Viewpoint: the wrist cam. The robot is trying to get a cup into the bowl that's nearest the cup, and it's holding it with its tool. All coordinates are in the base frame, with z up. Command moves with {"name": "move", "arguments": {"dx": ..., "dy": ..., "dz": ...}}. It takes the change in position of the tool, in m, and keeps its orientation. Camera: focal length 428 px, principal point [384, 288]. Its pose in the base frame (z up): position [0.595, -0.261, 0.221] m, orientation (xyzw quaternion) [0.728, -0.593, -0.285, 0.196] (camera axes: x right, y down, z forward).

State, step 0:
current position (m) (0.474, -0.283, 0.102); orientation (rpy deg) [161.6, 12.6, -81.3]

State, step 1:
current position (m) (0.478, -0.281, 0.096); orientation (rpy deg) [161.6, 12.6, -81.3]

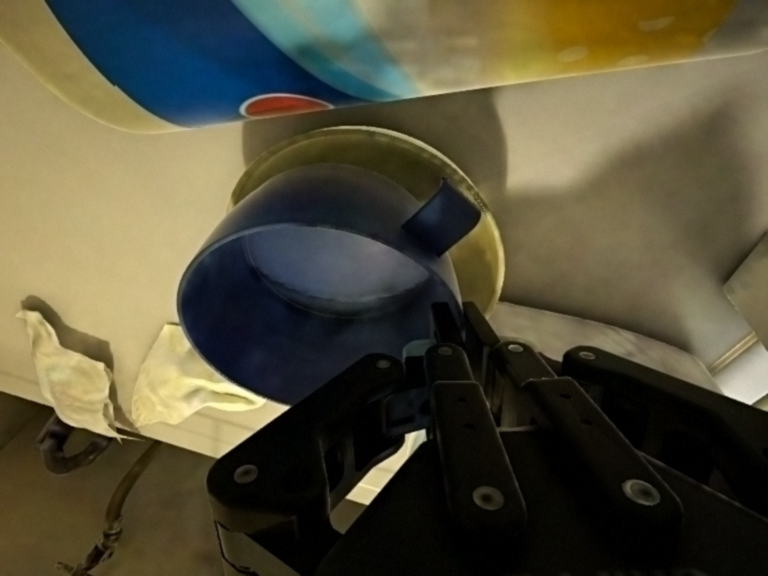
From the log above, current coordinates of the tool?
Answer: (0.478, -0.281, 0.096)
